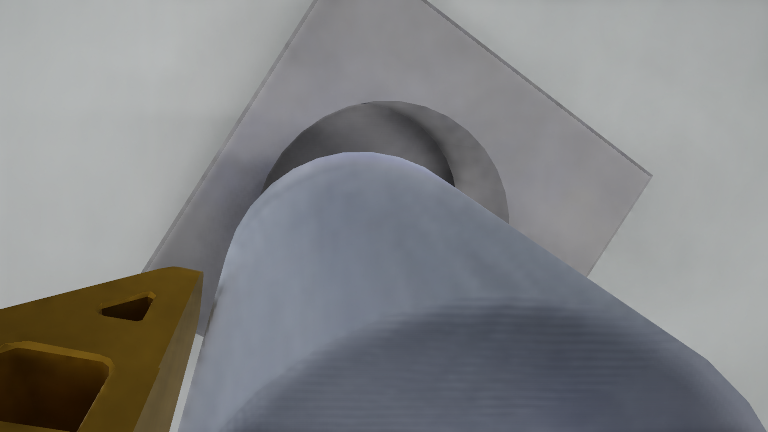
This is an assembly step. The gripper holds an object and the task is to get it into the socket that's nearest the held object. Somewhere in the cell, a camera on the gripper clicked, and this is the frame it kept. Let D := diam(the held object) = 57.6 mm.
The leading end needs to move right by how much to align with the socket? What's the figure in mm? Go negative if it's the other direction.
8
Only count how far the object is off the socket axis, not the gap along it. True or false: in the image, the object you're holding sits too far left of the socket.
True
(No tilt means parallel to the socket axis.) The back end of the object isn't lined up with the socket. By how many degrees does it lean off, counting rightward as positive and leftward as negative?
-5°
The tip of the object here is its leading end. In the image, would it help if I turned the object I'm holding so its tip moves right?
No
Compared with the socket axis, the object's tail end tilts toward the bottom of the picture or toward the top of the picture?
up
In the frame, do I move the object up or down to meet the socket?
up
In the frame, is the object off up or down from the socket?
down
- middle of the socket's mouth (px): [387, 233]
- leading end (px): [359, 283]
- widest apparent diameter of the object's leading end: 263 px
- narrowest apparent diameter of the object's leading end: 253 px
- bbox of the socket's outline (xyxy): [254, 101, 508, 356]
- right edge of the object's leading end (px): [486, 278]
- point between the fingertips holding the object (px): [393, 326]
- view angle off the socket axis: 17 degrees
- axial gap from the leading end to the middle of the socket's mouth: 9 mm
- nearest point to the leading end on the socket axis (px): [396, 241]
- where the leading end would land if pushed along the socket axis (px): [352, 272]
